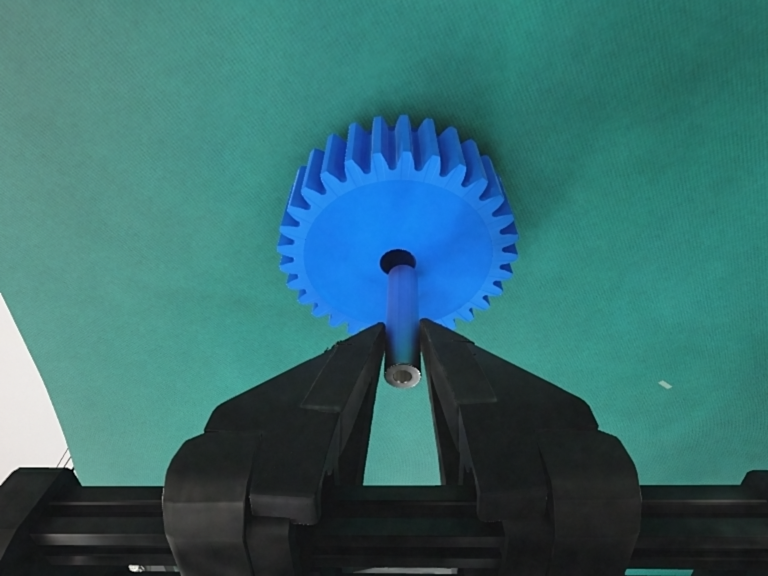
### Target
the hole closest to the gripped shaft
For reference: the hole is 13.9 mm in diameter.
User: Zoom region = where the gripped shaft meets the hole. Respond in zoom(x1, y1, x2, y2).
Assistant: zoom(330, 250, 470, 390)
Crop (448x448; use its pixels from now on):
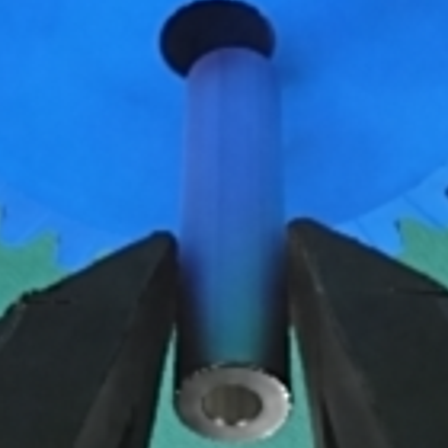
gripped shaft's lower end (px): [233, 84]
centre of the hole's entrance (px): [216, 42]
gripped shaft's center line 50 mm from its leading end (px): [232, 380]
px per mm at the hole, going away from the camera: 6.0
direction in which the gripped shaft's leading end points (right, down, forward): [0.03, -0.62, 0.79]
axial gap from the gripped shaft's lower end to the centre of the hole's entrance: 4.0 mm
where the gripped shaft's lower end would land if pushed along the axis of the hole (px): [232, 63]
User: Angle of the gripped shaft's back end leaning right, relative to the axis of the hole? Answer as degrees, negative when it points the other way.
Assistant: -1.6
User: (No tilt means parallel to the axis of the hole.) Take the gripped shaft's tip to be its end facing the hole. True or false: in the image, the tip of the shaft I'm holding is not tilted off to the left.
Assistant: True
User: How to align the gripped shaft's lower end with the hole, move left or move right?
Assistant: left
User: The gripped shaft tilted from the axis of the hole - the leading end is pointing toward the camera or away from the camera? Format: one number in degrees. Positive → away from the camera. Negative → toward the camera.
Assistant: 4.6
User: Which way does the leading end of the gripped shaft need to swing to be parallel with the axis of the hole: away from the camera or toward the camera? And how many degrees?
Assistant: toward, 4.6 degrees
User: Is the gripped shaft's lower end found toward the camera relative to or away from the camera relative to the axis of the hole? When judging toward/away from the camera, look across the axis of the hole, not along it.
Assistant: away
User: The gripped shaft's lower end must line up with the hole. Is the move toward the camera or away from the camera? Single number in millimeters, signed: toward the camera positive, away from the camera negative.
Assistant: 3.6
